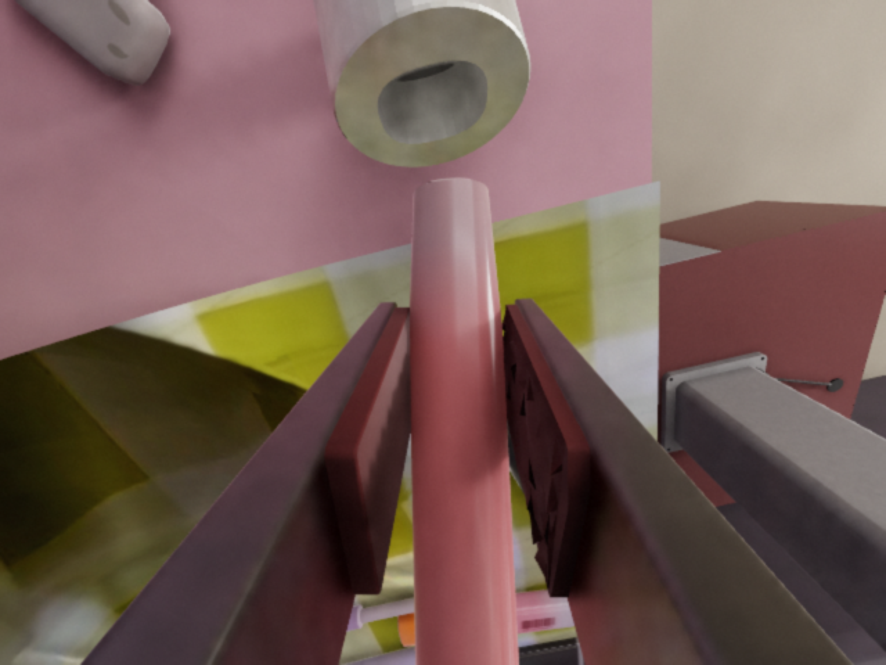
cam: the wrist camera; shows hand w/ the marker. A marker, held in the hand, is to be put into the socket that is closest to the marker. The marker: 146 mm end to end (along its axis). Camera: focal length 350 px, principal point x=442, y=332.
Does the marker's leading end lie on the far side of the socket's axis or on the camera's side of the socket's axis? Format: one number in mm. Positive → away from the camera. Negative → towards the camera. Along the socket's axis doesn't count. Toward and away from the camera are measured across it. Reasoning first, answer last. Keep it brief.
Leading end at x=450, y=190, socket at x=433, y=107
Gap along the axis ≈ 15.1 mm
Pushed straight in, it lands at x=436, y=127
Its miss has a component of 19.9 px away from the camera
Scale that way ≈ 3.35 px/mm
Offset = 19.9 / 3.35 = 5.9 mm
So: 5.9

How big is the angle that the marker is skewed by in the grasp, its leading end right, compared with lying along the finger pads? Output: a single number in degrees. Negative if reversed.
-1
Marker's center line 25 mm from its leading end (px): x=454, y=304
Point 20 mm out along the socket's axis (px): x=453, y=198
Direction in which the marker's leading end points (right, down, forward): [-0.03, -0.99, 0.11]
